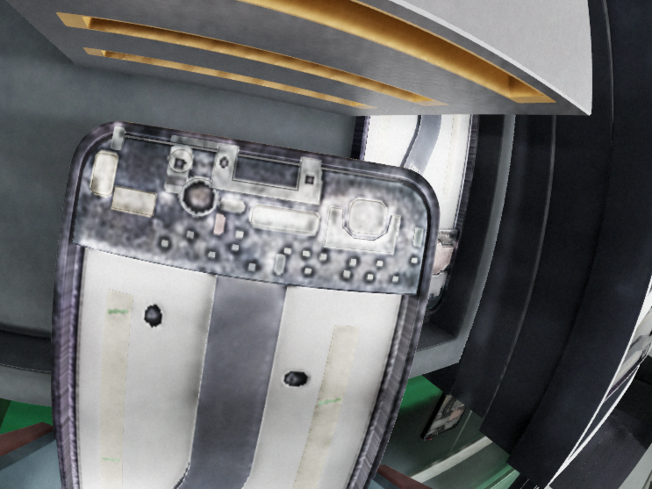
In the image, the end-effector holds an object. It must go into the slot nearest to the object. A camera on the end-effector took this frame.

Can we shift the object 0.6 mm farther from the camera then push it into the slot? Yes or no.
No. That move goes the wrong way. Swing the object's back end 10.0° farther from the camera, pivoting on its leading end. Turn it 16.5° clockwise, as seen from its back end. Shift the object 0.6 mm closer to the camera. Then slide it straight in.

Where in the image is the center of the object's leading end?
[266, 146]

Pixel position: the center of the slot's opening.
[281, 60]

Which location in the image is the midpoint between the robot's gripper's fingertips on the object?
[210, 484]

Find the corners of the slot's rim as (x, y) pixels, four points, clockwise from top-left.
[81, 15], [436, 100], [412, 101], [88, 28]

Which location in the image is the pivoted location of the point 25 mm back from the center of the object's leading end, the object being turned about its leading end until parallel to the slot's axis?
[246, 268]

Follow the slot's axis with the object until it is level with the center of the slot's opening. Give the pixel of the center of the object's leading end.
[279, 61]
